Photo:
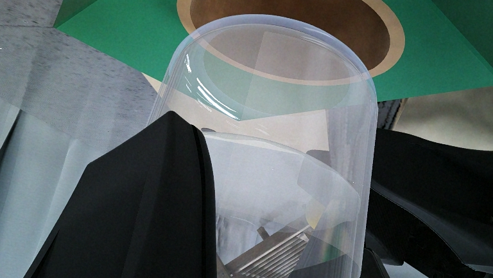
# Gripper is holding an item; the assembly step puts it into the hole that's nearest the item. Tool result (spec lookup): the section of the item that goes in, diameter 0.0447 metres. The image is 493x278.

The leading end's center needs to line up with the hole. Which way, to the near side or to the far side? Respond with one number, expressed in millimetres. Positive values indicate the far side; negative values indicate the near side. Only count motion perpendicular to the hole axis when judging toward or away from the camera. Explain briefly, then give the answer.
Leading end at [274, 75], hole at [286, 35]
Gap along the axis ≈ 12.1 mm
Pushed straight in, it lands at [285, 27]
Its miss has a component of 8.1 px to the near side
Scale that way ≈ 2.21 px/mm
Offset = 8.1 / 2.21 = 3.7 mm
Answer: +3.7
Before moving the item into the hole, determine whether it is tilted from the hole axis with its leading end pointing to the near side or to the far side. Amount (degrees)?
Far side, 11°
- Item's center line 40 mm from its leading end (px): [232, 254]
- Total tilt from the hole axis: 11°
